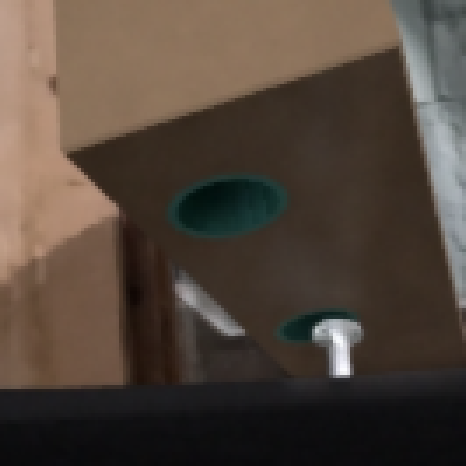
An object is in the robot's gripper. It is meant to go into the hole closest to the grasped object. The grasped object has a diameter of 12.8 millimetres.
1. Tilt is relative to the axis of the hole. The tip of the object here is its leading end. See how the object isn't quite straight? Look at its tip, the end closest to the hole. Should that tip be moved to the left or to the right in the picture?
Left
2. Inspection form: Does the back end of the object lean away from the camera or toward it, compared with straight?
The back end leans 8° toward the camera.
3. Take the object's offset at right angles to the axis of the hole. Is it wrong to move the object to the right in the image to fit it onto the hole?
Yes
